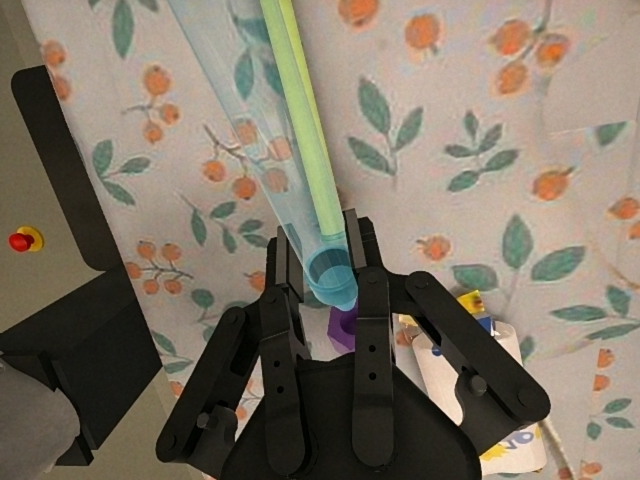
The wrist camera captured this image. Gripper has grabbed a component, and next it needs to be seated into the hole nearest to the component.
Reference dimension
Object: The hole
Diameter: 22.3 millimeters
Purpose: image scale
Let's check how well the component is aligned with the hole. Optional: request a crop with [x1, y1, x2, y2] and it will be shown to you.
[240, 190, 410, 360]
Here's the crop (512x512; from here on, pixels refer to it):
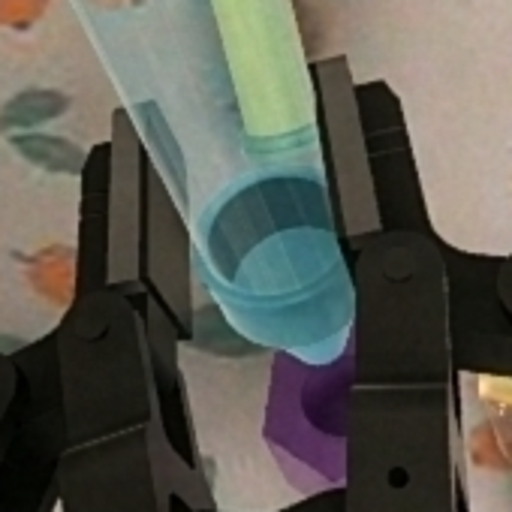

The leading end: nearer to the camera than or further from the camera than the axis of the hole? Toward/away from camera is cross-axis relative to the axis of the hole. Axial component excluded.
Nearer

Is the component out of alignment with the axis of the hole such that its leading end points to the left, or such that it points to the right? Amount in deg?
Right, 1°

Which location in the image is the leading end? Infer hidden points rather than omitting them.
(321, 343)

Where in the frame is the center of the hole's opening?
(344, 394)

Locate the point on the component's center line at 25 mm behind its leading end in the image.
(295, 280)

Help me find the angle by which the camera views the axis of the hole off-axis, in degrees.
29°

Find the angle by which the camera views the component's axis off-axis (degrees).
32°

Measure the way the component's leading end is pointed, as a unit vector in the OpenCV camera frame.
[0.26, 0.65, 0.71]

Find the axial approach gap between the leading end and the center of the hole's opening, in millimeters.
32.0 mm

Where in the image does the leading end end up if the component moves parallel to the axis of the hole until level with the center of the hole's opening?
(346, 410)

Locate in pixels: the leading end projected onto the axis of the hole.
(319, 325)

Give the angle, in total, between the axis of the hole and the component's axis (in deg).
1°

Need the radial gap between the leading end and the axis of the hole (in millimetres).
4.5 mm
